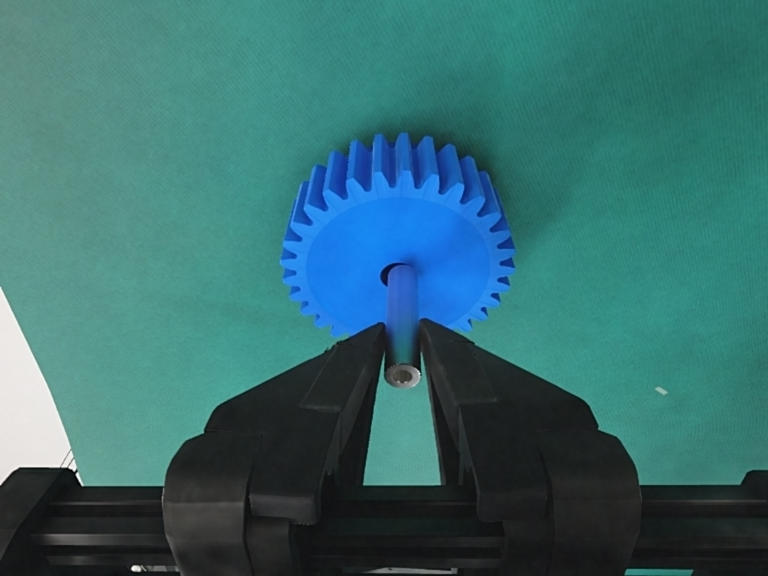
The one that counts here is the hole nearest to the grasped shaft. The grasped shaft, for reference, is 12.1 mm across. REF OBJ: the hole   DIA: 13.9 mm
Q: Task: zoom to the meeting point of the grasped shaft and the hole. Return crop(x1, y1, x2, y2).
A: crop(320, 190, 480, 350)
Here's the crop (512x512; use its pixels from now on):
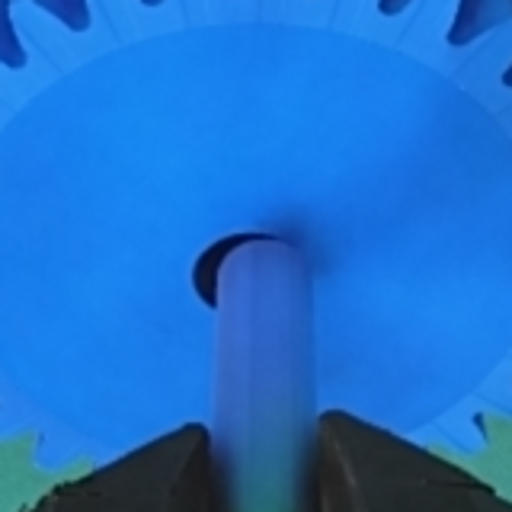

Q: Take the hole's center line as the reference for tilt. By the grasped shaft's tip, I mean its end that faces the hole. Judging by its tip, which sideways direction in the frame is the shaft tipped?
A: Right

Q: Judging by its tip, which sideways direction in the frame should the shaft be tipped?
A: Left

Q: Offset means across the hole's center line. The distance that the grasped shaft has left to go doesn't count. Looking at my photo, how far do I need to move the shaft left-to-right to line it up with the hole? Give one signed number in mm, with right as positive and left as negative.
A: -2 mm

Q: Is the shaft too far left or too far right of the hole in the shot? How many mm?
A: Right, 2 mm

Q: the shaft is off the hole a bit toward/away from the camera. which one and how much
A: toward, 3 mm

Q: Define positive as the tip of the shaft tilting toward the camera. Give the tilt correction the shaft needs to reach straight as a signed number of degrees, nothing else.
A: 5

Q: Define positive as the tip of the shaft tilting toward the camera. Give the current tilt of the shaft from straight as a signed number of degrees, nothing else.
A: -5
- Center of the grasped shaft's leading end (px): [265, 276]
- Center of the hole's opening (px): [249, 276]
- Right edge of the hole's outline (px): [302, 274]
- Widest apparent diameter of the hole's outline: 106 px
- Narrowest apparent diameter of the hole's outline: 80 px
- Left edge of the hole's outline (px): [195, 278]
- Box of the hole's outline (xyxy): [196, 236, 302, 315]
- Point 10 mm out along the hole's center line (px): [250, 329]
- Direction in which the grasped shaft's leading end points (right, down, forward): [0.03, -0.62, 0.79]
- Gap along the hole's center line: 4 mm
